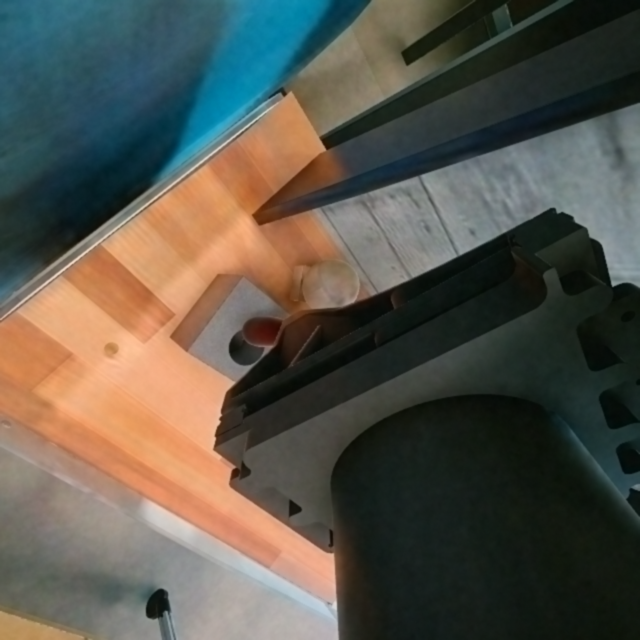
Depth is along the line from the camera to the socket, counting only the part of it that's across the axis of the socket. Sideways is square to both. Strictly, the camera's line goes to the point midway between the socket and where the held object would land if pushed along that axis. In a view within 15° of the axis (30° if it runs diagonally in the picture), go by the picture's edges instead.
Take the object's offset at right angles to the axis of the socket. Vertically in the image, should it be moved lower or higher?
Lower

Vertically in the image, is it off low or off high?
High

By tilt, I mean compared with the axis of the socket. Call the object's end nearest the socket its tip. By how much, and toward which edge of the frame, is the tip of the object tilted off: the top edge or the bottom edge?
8.7° toward the bottom edge

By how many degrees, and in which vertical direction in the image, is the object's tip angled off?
8.7° down
